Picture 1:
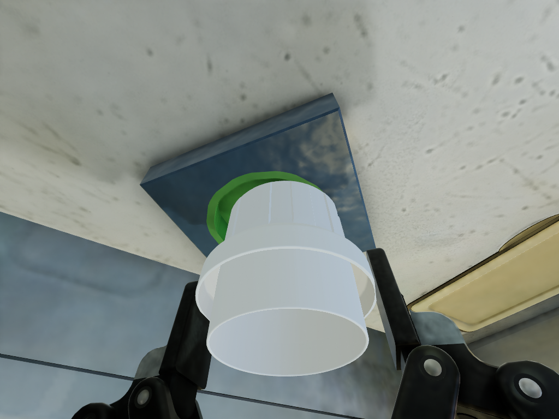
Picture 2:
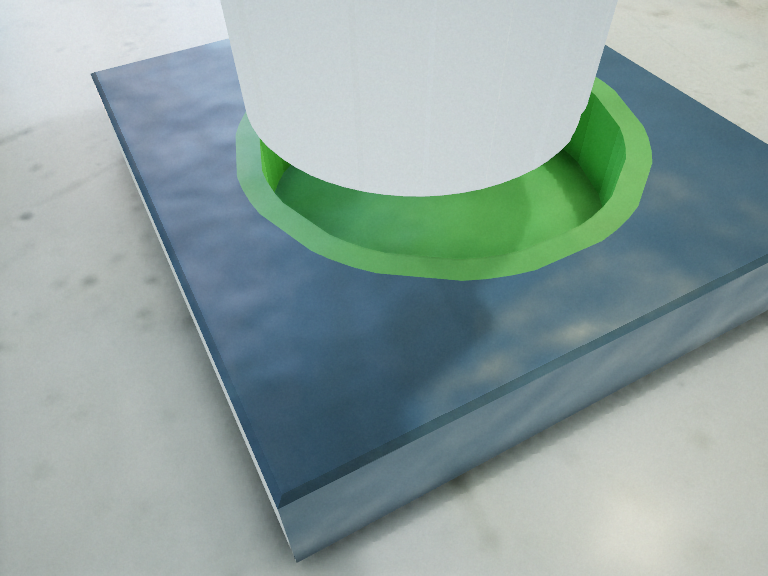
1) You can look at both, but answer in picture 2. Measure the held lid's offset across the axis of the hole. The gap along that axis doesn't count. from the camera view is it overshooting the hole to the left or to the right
to the left
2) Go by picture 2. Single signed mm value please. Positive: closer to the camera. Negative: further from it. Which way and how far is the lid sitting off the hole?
-6.9
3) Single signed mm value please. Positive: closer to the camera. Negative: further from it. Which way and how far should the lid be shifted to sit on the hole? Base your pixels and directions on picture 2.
6.9
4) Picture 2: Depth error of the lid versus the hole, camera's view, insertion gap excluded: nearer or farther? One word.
farther
